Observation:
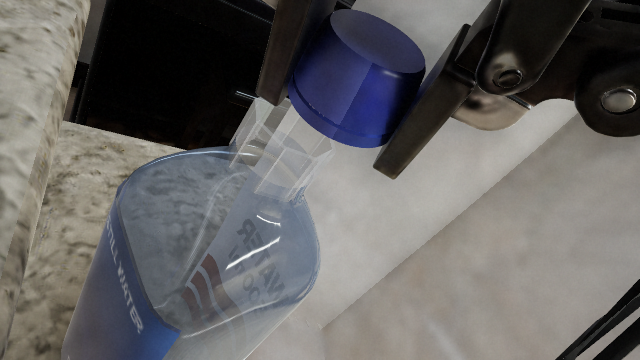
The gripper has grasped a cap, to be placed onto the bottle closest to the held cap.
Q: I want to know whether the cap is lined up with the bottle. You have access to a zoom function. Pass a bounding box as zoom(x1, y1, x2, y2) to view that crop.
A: zoom(280, 0, 530, 250)
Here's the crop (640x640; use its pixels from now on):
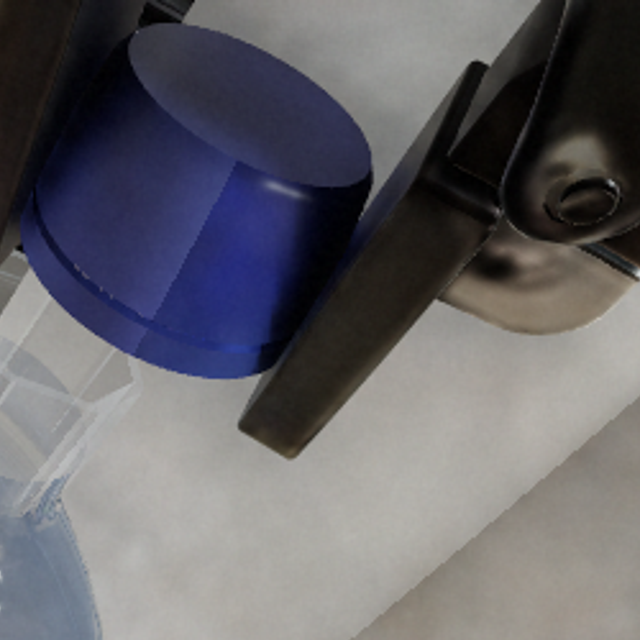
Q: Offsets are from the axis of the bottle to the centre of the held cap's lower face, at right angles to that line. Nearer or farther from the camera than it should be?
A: farther
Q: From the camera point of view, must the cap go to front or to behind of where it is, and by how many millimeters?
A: To front, 6 mm
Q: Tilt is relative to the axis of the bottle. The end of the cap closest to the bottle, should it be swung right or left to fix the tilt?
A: It should be swung left.
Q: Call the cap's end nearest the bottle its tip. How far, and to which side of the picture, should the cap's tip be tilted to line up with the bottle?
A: 7° to the left
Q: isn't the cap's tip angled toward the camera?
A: no
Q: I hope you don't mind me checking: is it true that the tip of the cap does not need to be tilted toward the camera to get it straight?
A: No
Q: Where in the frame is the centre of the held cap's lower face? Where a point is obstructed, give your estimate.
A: (157, 277)
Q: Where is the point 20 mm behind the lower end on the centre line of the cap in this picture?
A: (246, 115)
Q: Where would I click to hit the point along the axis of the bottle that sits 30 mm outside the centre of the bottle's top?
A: (206, 80)
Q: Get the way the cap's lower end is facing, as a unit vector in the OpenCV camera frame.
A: [-0.37, 0.63, 0.68]
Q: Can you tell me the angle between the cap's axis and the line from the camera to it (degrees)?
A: 58°
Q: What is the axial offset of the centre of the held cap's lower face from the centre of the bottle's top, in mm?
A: 9 mm
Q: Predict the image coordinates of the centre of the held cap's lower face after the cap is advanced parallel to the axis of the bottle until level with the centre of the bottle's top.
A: (111, 340)
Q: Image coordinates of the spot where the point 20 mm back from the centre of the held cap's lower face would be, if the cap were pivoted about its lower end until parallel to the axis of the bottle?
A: (274, 121)
